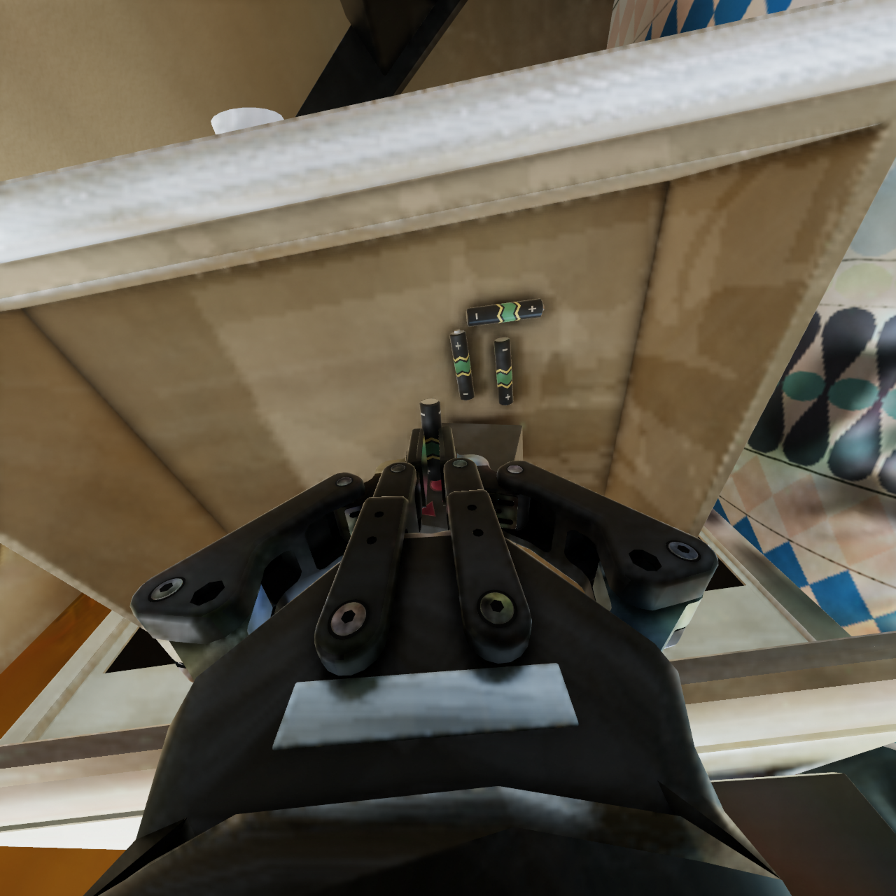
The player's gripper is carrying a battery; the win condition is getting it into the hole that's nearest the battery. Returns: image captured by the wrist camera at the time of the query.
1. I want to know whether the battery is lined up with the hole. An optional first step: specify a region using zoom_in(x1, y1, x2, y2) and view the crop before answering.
zoom_in(380, 390, 480, 490)
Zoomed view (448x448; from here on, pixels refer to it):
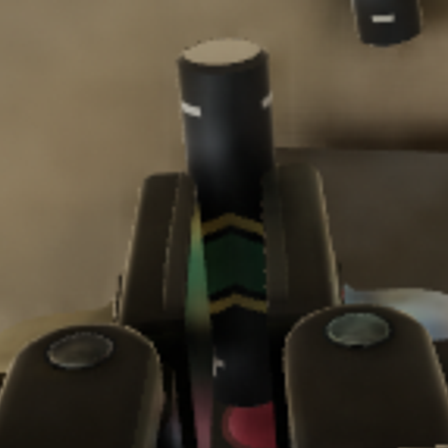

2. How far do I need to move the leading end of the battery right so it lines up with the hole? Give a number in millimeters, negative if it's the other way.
2.1

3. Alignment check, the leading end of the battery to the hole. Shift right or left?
Right

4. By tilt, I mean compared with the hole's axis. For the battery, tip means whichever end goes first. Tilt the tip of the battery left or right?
Right

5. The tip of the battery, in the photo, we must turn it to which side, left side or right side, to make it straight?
right

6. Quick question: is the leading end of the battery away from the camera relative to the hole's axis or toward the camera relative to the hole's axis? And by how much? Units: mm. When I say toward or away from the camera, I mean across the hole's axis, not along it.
Away, 1.9 mm

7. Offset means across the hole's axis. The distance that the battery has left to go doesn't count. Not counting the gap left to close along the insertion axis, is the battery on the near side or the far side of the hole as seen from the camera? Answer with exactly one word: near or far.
far

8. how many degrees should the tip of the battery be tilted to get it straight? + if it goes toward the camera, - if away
-6°
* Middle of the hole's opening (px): (272, 417)
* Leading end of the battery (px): (250, 397)
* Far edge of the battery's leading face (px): (245, 378)
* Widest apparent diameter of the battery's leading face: 71 px
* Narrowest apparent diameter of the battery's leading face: 40 px
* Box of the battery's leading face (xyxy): [214, 377, 285, 418]
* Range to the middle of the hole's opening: 15.8 cm
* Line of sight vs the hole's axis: 49°
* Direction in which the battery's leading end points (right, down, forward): [0.05, 0.88, 0.47]
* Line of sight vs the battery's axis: 56°
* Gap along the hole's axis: 2.2 mm
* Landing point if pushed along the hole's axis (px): (253, 411)
